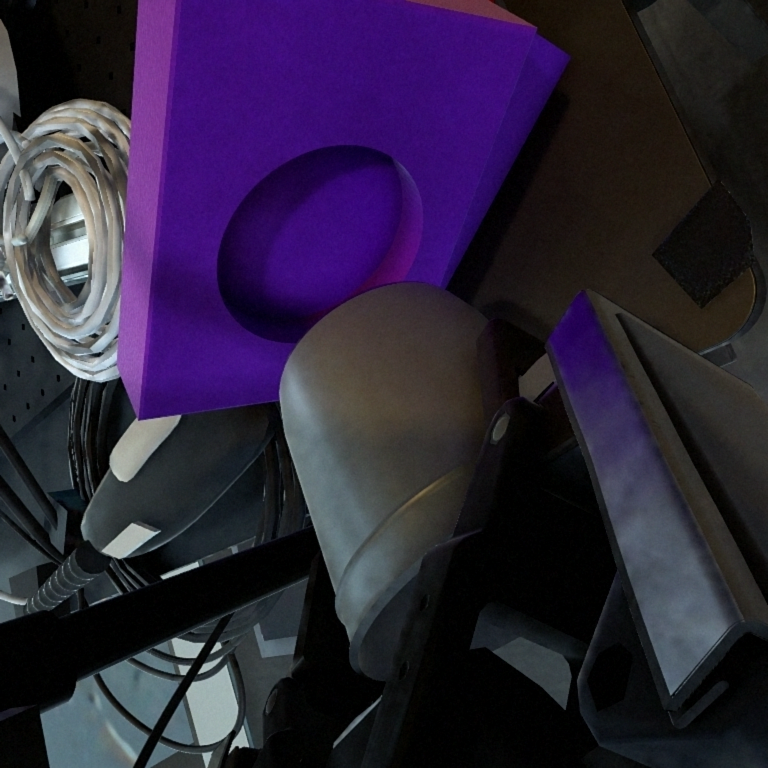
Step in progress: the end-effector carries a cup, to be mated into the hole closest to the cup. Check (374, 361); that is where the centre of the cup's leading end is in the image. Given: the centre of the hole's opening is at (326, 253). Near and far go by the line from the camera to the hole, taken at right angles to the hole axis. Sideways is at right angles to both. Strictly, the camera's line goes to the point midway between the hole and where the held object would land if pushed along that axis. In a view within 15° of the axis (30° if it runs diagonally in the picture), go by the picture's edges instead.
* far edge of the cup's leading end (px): (410, 405)
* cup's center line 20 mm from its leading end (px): (407, 412)
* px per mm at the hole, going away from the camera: 2.6
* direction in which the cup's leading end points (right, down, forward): [-0.43, -0.68, 0.59]
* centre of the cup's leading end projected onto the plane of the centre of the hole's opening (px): (323, 294)

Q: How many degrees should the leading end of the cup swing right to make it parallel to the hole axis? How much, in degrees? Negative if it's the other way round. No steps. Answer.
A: -4

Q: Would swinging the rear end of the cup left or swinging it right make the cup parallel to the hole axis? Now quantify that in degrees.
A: 4° right

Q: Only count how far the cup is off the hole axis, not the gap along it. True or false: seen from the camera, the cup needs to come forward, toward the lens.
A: True

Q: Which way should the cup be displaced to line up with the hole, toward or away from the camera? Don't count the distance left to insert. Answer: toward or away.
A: toward

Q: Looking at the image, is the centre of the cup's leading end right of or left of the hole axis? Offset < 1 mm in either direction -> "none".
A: left

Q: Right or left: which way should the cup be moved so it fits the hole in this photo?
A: right

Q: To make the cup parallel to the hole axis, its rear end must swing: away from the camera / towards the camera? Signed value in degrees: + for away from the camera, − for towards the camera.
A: -1

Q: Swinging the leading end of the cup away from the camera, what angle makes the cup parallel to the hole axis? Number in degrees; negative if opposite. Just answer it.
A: 1
